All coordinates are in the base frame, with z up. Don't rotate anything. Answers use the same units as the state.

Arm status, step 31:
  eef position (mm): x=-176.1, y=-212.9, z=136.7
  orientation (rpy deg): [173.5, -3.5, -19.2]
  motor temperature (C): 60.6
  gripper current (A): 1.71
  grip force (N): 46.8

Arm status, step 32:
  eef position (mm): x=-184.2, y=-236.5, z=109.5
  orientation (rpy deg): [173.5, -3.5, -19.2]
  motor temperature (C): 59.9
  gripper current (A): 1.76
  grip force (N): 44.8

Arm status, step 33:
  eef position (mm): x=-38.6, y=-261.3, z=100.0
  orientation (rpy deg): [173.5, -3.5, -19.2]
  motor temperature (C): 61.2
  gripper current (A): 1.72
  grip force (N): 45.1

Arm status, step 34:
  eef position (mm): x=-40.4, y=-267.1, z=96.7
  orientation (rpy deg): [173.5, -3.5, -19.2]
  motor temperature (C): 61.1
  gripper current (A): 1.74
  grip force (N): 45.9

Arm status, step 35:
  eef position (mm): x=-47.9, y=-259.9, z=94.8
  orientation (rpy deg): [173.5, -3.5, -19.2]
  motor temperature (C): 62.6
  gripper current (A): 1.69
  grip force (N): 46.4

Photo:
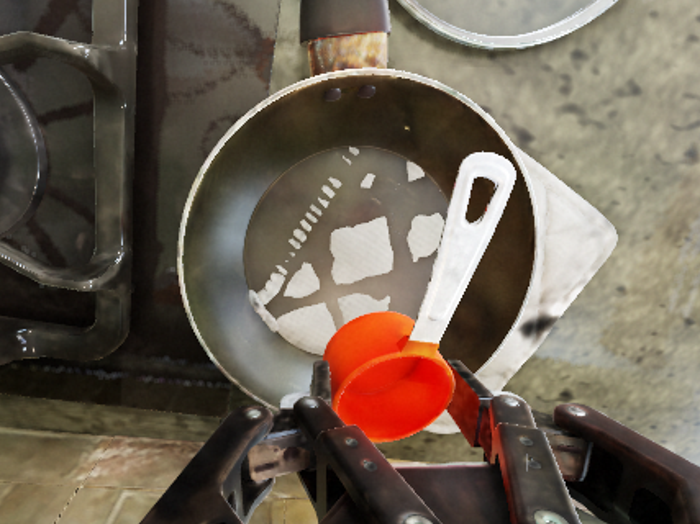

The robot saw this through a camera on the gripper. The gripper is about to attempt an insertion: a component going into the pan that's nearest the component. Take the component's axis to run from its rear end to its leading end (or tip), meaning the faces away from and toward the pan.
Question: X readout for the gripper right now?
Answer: -47.9
